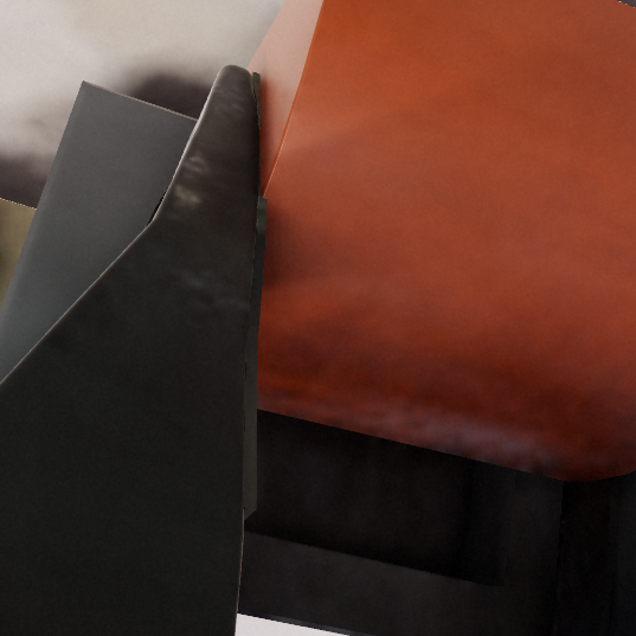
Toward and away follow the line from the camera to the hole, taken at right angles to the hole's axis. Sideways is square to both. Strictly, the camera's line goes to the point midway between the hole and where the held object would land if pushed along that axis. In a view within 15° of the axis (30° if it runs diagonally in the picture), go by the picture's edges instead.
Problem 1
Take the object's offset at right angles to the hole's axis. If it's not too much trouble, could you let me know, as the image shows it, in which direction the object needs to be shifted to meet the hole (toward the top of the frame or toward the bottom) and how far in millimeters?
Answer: Toward the bottom of the frame, 6 mm
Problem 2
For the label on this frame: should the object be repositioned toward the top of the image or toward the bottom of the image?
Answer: Bottom
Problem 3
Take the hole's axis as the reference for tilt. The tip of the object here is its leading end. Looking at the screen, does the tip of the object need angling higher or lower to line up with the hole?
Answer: Lower
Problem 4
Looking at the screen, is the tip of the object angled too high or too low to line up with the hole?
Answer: Too high
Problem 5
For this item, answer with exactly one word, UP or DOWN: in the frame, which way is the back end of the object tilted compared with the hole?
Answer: DOWN
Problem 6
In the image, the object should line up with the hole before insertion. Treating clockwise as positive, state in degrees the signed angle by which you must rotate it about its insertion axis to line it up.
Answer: +2°
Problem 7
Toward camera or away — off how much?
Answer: 11 mm away from the camera.
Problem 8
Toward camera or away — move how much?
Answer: 11 mm toward the camera.
